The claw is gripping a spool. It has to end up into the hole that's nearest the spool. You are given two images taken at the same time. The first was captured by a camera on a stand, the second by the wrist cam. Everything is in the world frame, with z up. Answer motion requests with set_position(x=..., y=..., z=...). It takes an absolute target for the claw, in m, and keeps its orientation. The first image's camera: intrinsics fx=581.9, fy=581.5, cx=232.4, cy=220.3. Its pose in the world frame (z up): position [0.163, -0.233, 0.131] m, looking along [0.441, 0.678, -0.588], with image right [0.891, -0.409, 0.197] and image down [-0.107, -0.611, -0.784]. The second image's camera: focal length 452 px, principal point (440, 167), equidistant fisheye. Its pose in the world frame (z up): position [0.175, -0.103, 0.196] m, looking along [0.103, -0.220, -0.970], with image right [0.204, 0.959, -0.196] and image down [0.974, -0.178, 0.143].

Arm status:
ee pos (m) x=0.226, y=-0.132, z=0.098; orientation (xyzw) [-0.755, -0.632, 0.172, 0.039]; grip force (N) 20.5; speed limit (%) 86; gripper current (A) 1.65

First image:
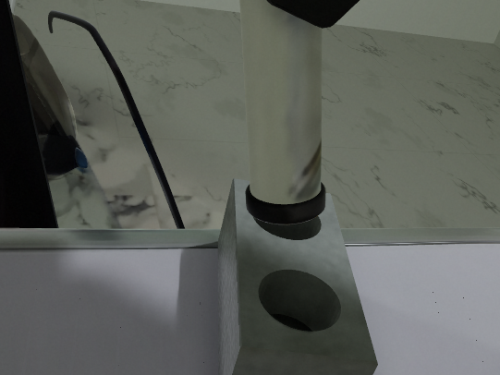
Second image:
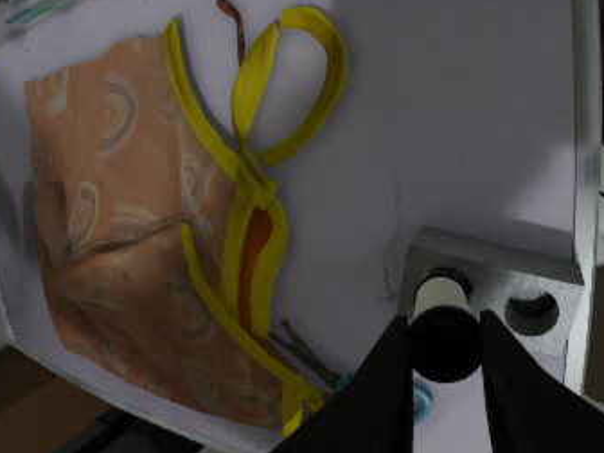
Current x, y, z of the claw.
x=0.226, y=-0.132, z=0.098
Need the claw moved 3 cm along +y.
set_position(x=0.226, y=-0.102, z=0.098)
